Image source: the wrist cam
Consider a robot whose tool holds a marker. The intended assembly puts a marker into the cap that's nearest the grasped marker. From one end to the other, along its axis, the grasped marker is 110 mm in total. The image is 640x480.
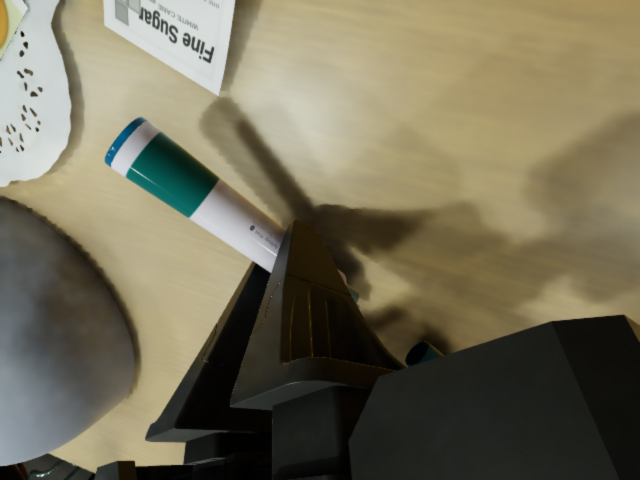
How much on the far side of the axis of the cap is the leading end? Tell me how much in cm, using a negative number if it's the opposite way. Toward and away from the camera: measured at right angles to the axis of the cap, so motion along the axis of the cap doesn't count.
0.55
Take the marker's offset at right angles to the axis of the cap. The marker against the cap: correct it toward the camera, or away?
toward the camera
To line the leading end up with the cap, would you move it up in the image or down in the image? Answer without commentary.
up
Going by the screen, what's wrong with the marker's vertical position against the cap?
It's low
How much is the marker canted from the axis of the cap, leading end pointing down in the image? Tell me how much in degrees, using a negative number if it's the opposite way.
-6
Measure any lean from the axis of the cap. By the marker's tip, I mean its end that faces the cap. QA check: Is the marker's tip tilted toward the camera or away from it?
The tip is tilted 14° away from the camera.
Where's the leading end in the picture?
x=358, y=309
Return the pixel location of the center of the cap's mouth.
x=416, y=353
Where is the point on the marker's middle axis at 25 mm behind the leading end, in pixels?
x=315, y=278
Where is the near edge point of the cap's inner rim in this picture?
x=422, y=358
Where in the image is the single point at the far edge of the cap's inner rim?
x=411, y=349
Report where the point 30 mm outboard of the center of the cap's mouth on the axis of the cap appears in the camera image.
x=367, y=306
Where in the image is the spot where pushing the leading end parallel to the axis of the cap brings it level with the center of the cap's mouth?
x=406, y=355
